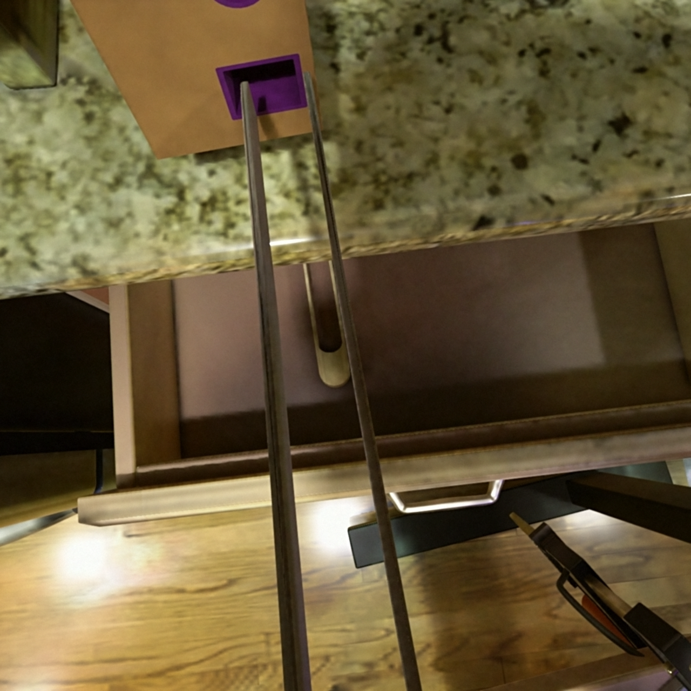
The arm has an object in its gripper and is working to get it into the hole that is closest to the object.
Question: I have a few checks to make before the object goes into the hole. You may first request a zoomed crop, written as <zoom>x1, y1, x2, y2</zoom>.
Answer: <zoom>80, 0, 440, 360</zoom>
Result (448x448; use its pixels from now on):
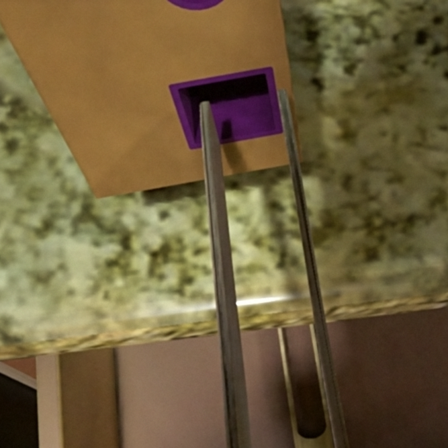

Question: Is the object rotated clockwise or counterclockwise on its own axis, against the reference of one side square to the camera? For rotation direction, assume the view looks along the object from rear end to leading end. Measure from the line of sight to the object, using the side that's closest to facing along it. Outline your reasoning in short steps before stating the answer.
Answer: Across its leading end, its midline runs from (206, 125) to (289, 112)
Square to the camera, that would run from (205, 123) to (289, 115)
So it's rolled about 4° counterclockwise
Final answer: Counterclockwise

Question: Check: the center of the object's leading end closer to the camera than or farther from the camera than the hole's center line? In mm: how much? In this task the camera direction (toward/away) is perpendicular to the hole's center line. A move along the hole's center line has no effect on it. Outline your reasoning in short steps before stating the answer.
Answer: Leading end at (247, 119), hole at (228, 110)
Gap along the axis ≈ 10.2 mm
Pushed straight in, it lands at (244, 95)
Its miss has a component of 12.8 px closer to the camera
Scale that way ≈ 2.97 px/mm
Offset = 12.8 / 2.97 = 4.3 mm
Final answer: Closer, 4.3 mm

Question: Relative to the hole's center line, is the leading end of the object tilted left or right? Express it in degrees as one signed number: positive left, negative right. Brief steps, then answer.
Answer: Leading end at (247, 119)
50 mm back along its center line: (263, 241)
If it were straight, that would be at (269, 251)
The difference has a component of 4.0 px left
At about 3.88 px/mm, that's 4.0 / 3.88 = 1.0 mm
Its rear end leans asin(1.0 / 50) = 1° that way, so its leading end points right
Final answer: -1

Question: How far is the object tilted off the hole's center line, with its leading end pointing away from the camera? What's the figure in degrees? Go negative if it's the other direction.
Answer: +4

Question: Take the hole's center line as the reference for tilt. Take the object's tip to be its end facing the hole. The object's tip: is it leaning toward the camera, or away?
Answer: away

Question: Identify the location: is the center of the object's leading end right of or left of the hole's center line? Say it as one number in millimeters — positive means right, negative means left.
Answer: +5.2

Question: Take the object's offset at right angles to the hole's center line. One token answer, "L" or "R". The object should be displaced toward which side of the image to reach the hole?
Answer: L
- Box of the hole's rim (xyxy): [177, 73, 275, 144]
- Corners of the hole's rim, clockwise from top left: (177, 88), (265, 73), (275, 129), (195, 144)
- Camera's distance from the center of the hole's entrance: 21.8 cm
